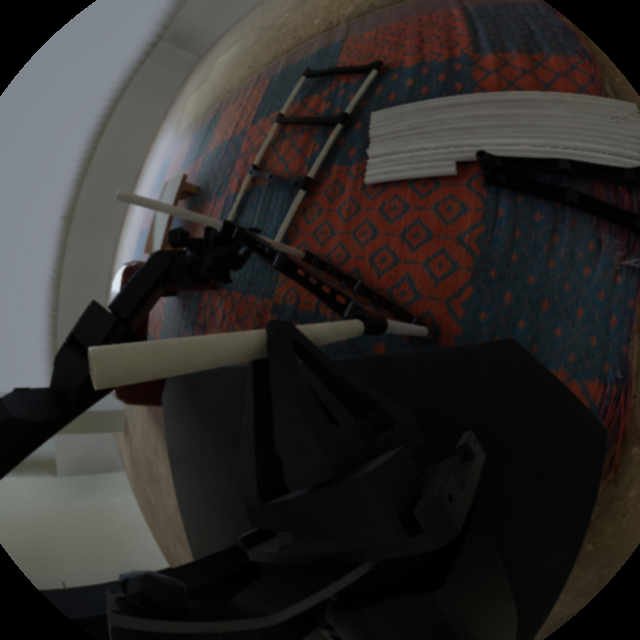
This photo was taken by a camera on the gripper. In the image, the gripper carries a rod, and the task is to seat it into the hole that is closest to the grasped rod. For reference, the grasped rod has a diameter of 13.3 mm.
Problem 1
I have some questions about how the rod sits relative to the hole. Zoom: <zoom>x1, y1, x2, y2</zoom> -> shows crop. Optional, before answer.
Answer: <zoom>310, 270, 410, 370</zoom>
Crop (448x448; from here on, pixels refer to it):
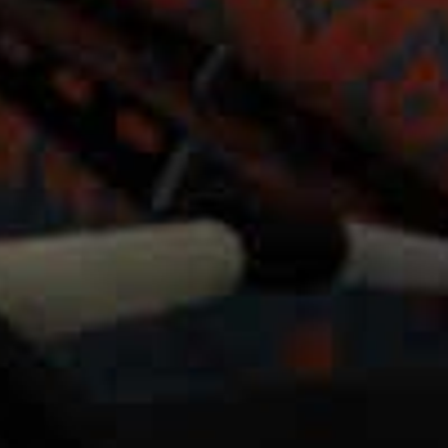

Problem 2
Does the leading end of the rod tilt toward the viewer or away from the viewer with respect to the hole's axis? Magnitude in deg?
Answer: 6° away

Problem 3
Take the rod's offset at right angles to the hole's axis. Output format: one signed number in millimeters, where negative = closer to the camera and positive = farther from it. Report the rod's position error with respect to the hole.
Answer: -2
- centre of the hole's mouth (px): (219, 234)
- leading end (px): (209, 259)
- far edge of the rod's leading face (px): (175, 255)
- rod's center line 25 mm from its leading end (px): (138, 271)
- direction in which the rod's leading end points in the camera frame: [0.55, -0.05, 0.83]
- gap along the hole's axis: 6 mm
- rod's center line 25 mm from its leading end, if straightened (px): (126, 250)
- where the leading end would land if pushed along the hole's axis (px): (227, 261)
